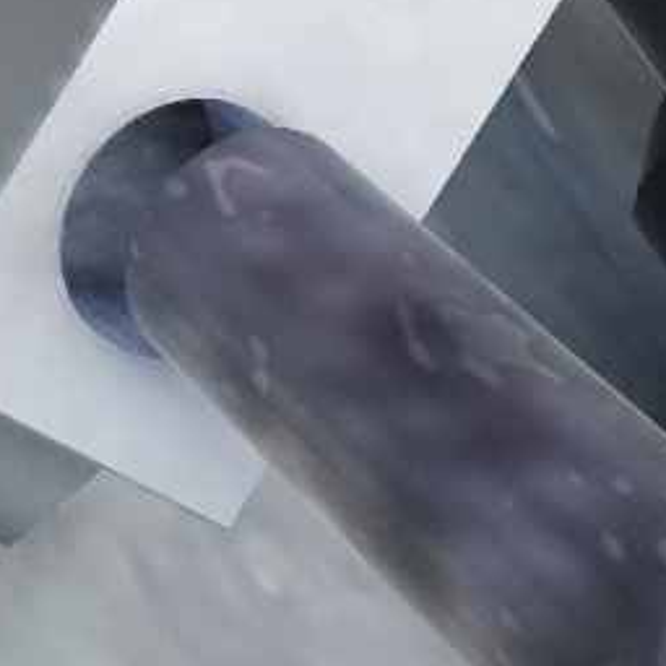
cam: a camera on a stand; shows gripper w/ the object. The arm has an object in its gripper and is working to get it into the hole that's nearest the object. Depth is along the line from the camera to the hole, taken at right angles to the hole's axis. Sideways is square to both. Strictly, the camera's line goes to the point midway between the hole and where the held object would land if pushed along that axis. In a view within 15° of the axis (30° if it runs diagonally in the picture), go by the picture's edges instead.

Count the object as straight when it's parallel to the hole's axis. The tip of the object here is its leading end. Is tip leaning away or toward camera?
toward
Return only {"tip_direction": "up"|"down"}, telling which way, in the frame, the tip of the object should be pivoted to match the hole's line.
{"tip_direction": "down"}
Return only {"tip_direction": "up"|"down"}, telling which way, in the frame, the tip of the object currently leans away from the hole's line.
{"tip_direction": "up"}
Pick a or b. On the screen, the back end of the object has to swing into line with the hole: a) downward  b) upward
b
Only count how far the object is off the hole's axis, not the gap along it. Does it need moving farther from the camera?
No.
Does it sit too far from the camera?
Yes.
